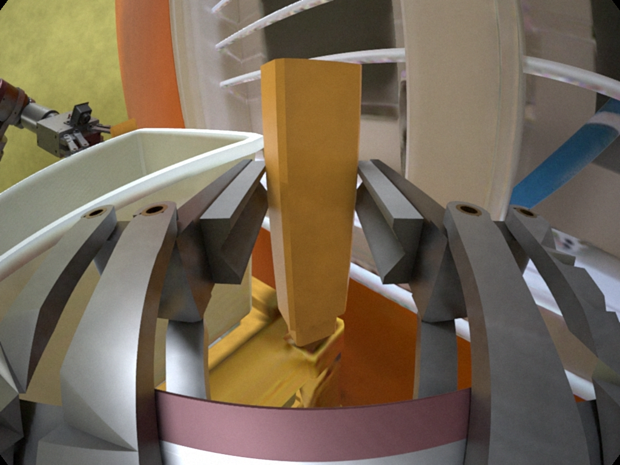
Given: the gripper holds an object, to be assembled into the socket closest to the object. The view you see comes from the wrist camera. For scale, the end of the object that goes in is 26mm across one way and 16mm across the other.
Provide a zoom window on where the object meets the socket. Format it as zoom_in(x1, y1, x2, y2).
zoom_in(190, 170, 430, 410)
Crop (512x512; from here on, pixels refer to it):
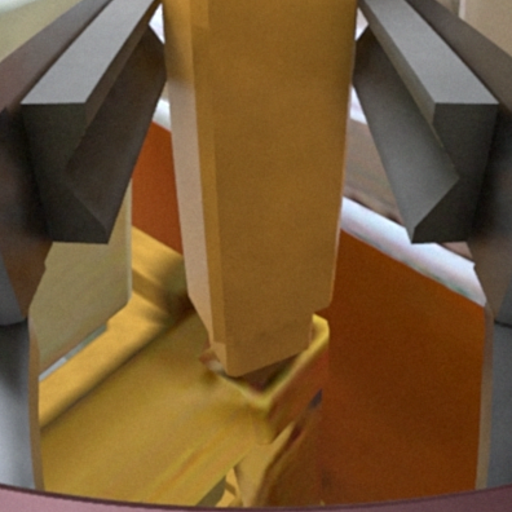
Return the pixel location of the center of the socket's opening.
(263, 343)
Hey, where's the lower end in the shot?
(260, 343)
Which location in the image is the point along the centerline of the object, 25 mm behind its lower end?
(260, 283)
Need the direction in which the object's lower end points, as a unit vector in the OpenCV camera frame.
[0.01, 0.87, 0.49]
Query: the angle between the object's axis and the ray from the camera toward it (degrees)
39
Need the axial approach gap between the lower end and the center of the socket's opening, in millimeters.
6.3
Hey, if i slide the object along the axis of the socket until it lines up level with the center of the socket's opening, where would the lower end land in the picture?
(262, 356)
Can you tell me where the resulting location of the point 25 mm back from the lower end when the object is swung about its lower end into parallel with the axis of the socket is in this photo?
(252, 284)
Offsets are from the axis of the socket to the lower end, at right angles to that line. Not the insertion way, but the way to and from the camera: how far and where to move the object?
5.0 mm farther from the camera
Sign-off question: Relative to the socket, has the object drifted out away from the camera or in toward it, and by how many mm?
In toward the camera, 5.0 mm
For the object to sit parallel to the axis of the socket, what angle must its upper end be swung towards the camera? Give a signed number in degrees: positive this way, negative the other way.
1
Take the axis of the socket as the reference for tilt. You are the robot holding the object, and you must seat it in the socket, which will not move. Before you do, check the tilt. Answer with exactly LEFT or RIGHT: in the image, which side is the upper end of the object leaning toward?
RIGHT
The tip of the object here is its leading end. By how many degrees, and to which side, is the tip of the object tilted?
5° to the left
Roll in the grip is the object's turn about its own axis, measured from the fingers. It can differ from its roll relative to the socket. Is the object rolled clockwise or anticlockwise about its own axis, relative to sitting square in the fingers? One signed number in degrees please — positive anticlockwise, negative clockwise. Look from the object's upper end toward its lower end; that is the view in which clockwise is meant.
26
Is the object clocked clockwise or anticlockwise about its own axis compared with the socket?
clockwise
